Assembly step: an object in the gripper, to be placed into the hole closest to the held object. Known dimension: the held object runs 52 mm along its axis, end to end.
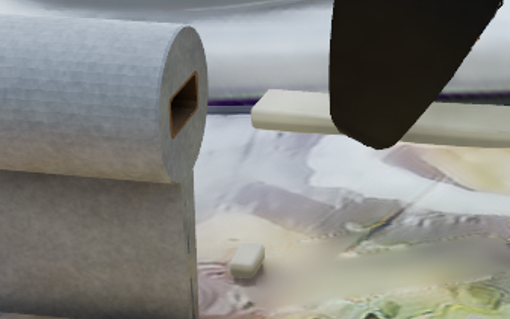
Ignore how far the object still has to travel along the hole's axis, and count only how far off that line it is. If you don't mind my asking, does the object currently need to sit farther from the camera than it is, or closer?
closer

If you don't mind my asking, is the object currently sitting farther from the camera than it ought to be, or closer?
farther
